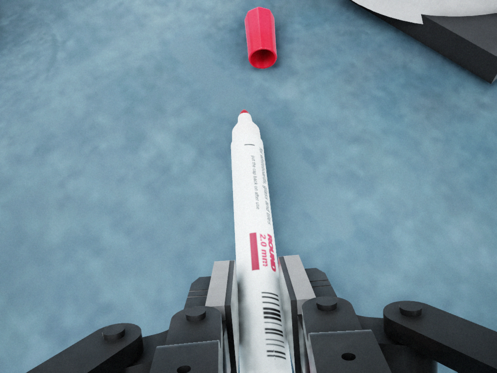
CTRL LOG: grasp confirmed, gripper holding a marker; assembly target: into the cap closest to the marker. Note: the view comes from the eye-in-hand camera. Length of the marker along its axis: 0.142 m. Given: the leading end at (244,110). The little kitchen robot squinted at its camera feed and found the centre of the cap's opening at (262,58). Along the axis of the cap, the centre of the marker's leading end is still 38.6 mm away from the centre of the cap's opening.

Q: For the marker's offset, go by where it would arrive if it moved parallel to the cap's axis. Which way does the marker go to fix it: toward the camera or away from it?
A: Away from the camera, 4.7 mm.
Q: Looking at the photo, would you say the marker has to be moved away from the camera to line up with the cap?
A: Yes
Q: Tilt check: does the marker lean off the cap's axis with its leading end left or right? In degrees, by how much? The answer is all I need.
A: left, 1.4°
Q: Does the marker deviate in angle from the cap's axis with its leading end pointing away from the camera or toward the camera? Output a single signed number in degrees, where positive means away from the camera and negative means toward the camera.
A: 13.9
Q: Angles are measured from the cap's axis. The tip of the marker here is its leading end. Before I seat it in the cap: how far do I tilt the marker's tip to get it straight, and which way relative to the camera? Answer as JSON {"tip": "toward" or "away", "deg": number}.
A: {"tip": "toward", "deg": 13.9}
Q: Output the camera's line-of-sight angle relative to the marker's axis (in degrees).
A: 36.4°
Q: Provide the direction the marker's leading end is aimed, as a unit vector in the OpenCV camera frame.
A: [-0.06, -0.71, 0.70]
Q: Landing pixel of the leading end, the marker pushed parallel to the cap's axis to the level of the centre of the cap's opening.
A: (240,53)
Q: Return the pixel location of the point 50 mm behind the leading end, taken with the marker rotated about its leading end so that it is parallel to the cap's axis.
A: (248,200)
